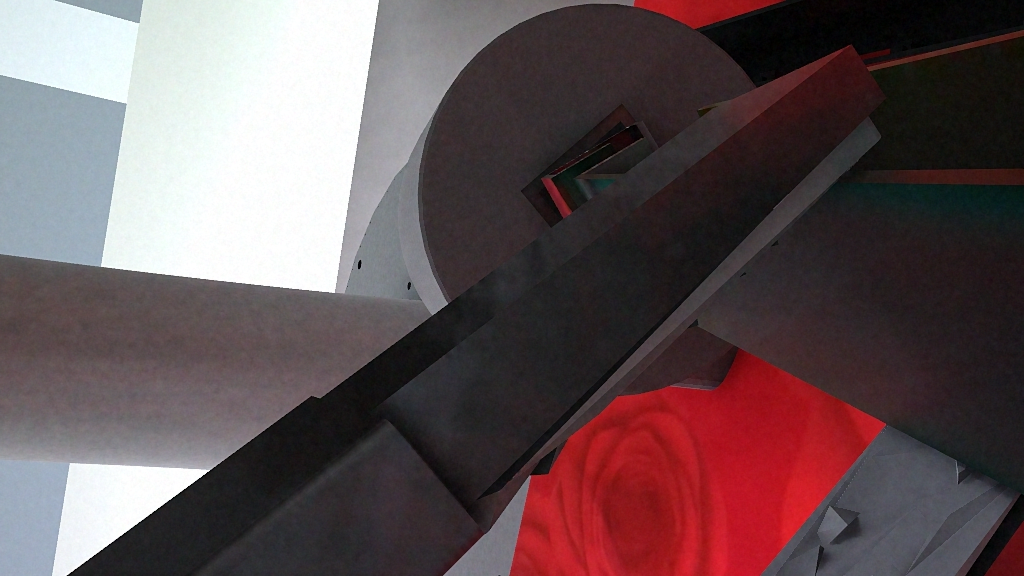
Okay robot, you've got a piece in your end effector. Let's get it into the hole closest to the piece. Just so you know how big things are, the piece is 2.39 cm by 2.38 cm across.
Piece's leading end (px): (614, 198)
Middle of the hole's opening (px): (615, 200)
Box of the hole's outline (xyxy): [538, 121, 689, 279]
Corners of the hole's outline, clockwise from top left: (538, 192), (620, 121), (689, 207), (609, 279)
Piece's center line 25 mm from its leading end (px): (646, 201)
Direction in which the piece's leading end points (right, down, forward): [-0.12, -0.13, 0.98]
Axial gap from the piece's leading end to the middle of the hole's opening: 4.4 mm
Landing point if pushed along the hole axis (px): (608, 200)
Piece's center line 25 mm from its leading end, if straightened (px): (658, 184)
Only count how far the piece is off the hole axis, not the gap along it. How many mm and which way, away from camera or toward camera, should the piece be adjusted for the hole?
1.6 mm away from the camera.
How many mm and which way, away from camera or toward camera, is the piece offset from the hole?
1.6 mm toward the camera.
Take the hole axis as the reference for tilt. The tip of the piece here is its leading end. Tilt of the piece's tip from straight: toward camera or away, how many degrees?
Away, 7°
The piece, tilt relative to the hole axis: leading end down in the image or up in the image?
Up
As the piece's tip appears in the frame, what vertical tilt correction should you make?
Tip tilted down
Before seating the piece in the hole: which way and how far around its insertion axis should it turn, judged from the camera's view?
counterclockwise 10°
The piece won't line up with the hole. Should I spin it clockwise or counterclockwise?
Spin it 10° counterclockwise.
